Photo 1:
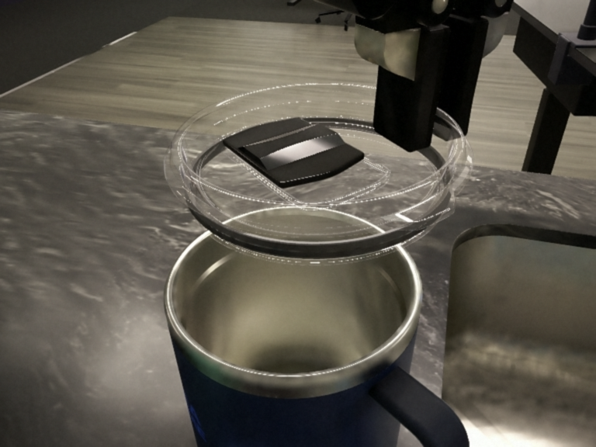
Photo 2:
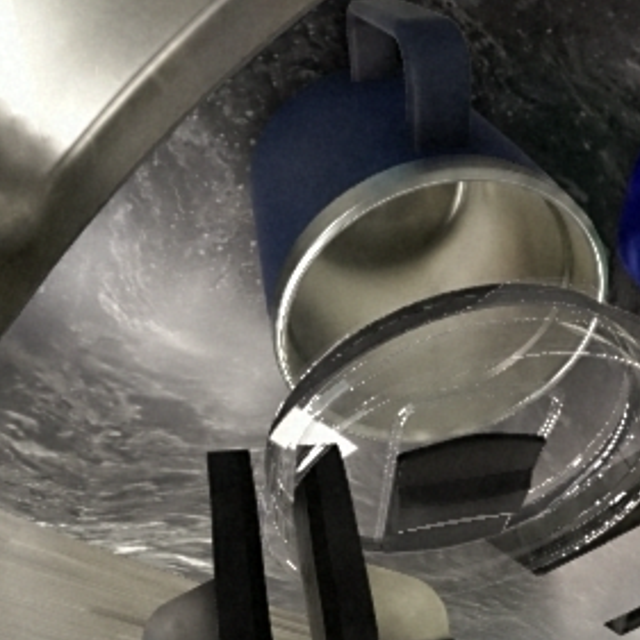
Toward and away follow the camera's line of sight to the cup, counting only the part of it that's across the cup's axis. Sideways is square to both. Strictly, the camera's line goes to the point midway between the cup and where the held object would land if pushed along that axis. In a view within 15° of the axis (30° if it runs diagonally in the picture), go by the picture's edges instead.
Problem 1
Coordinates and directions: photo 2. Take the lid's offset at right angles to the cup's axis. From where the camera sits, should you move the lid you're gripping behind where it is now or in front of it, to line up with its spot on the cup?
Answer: Behind

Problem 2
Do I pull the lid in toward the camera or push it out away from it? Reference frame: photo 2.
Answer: Push it out away from the camera, 5.2 mm.

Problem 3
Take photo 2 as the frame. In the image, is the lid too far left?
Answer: Yes

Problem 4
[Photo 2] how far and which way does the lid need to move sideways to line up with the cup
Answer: 7.6 mm right

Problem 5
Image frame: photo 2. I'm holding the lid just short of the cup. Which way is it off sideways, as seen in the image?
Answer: Left.
